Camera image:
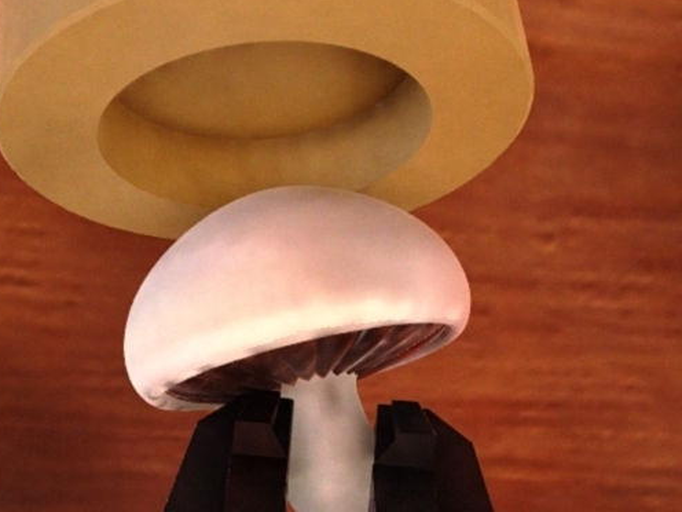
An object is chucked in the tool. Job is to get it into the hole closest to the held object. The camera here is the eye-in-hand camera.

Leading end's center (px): [266, 196]
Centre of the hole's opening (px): [265, 137]
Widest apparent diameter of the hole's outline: 336 px
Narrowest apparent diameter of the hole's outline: 167 px
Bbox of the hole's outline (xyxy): [98, 41, 431, 209]
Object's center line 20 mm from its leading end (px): [300, 337]
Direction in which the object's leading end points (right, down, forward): [-0.22, -0.91, 0.34]
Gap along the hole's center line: 2 mm
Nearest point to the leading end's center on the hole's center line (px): [266, 150]
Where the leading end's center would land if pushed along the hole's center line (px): [265, 183]

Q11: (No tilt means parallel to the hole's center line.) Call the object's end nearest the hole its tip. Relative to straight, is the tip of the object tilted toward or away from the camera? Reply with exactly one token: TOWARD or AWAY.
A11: TOWARD

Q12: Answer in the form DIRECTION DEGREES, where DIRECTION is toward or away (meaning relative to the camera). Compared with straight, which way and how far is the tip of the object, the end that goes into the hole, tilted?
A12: toward 6.9

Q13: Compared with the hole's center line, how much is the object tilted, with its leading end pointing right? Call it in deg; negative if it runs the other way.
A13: -8.6

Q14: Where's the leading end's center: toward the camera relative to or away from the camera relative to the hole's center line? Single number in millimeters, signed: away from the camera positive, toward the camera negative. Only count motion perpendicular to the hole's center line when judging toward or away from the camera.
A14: 13

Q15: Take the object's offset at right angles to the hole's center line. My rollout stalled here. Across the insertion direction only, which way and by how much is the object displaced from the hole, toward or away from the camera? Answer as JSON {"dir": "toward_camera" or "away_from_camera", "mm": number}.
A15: {"dir": "away_from_camera", "mm": 13}
